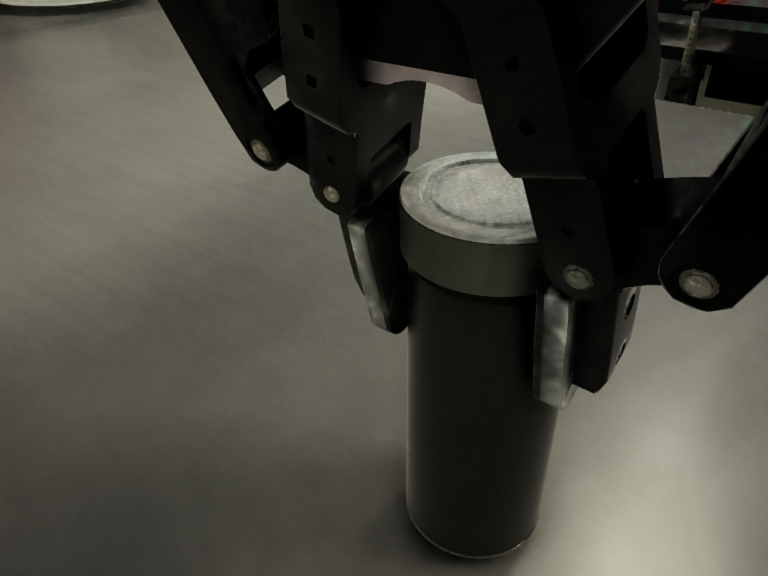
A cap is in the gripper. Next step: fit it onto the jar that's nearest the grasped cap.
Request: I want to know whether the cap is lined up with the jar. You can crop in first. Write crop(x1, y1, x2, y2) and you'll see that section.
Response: crop(240, 30, 620, 410)
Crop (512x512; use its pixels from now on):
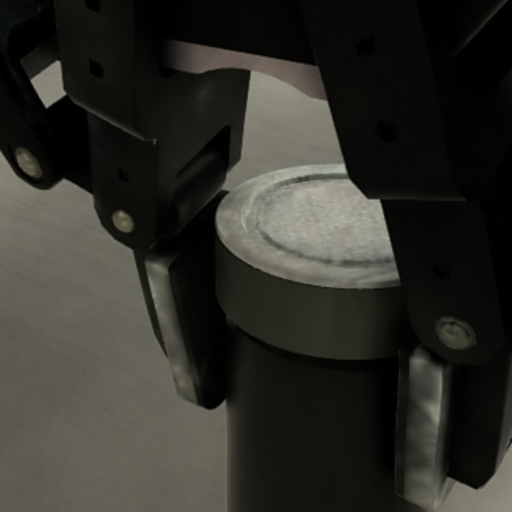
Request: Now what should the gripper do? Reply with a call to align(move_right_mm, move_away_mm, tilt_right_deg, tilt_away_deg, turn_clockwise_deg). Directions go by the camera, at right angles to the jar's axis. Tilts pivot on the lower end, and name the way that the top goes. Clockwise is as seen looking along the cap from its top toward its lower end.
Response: align(1.2, 3.3, 0, 1, 0)
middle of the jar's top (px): [345, 300]
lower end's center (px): [339, 286]
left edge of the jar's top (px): [226, 290]
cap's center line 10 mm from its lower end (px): [344, 231]
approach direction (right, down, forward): [0.02, 0.82, 0.57]
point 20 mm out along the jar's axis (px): [356, 190]
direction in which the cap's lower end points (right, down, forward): [0.02, 0.82, 0.57]
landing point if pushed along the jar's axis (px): [337, 310]
